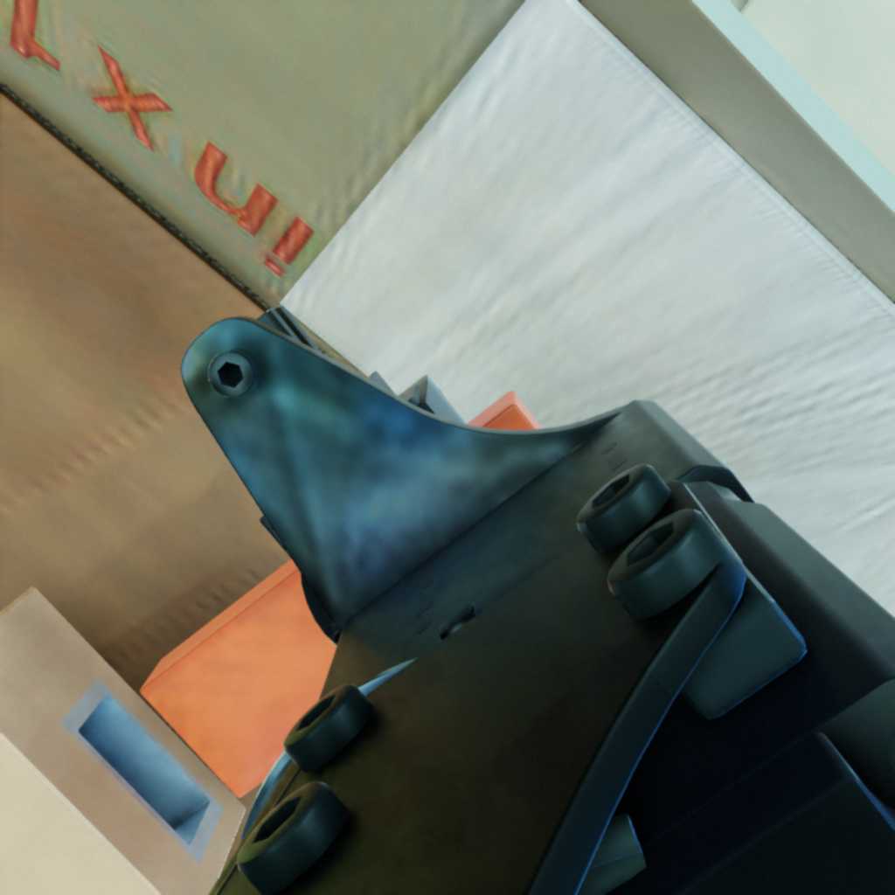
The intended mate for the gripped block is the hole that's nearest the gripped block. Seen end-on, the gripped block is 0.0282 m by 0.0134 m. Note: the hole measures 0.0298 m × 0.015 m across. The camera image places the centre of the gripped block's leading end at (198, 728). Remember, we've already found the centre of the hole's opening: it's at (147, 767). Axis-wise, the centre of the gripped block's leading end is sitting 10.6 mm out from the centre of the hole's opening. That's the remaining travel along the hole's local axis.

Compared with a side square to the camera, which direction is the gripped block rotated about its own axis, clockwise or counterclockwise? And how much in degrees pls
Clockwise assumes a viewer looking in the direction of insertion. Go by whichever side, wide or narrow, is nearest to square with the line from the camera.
counterclockwise, 14 degrees
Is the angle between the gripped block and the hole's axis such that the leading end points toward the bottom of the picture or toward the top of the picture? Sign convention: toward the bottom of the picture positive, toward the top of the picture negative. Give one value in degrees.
-1
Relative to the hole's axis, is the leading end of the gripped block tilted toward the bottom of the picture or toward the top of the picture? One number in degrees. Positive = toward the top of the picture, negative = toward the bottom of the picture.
+1
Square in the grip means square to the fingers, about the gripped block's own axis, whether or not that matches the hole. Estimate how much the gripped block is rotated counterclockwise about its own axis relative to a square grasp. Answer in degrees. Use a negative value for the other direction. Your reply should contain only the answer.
+1
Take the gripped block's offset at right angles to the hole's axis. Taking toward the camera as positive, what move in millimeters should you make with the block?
4.4 mm
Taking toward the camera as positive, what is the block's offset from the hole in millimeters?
-4.4 mm
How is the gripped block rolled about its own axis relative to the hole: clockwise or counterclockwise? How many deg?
counterclockwise, 1 degree
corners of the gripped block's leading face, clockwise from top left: (159, 659), (253, 762), (238, 800), (137, 691)
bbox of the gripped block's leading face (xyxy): [137, 659, 253, 800]
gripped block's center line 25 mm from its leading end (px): (296, 654)
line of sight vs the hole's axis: 58 degrees
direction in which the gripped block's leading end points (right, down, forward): [-0.78, 0.60, 0.17]
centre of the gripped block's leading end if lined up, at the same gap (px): (188, 735)
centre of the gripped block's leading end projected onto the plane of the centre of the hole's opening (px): (158, 760)
